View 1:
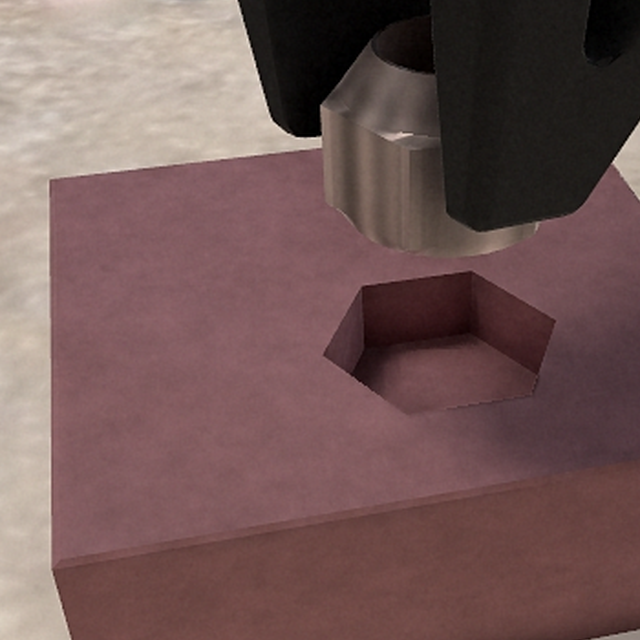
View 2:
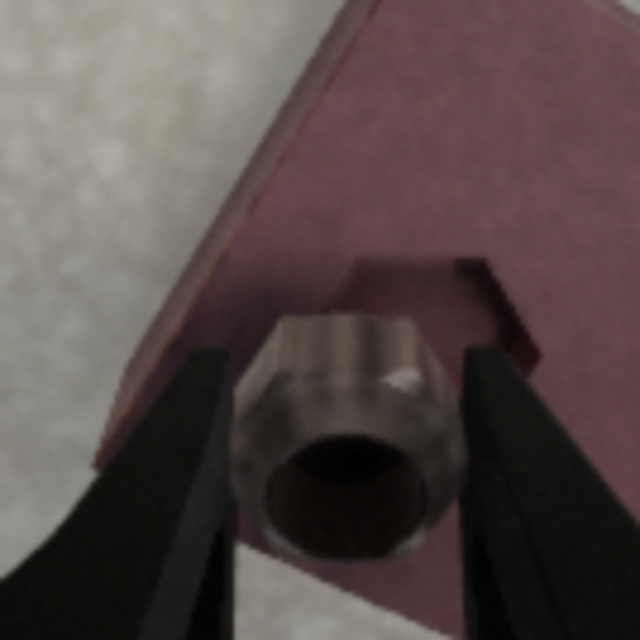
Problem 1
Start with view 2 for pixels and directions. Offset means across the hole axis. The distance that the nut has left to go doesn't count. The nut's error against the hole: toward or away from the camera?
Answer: Toward
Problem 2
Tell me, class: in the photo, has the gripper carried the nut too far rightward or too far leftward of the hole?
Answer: It has carried it too far leftward.
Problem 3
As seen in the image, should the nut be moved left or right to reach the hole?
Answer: Right
